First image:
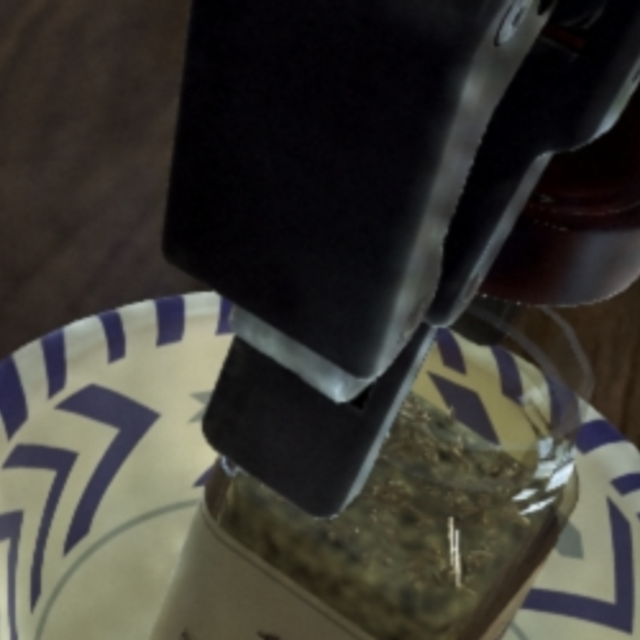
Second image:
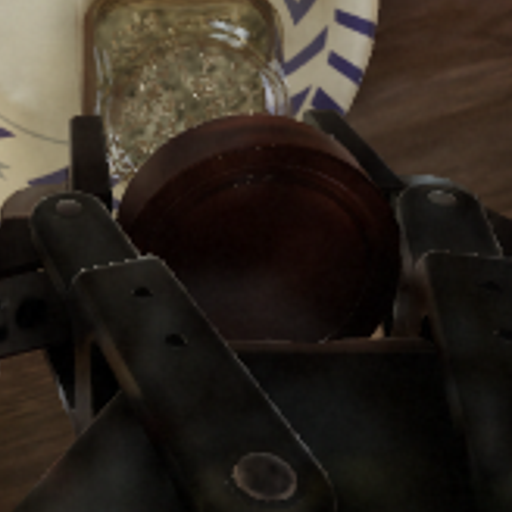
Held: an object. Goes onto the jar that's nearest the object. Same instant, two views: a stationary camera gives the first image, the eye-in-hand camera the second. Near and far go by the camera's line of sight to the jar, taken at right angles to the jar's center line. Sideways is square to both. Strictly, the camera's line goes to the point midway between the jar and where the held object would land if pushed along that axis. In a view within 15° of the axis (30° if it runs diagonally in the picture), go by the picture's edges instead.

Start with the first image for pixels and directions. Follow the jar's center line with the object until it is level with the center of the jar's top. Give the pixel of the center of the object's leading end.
[420, 332]

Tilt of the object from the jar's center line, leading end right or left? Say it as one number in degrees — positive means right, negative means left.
-1

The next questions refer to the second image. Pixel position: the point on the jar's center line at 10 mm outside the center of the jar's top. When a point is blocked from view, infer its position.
[213, 160]

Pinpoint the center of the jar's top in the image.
[202, 137]

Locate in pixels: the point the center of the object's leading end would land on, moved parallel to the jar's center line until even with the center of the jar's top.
[211, 163]

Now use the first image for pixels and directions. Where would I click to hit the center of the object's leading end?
[487, 187]

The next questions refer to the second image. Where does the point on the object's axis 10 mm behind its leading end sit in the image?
[257, 265]

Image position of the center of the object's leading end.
[242, 231]

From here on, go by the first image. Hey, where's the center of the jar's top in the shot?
[461, 348]

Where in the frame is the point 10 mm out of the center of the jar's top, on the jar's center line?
[488, 293]
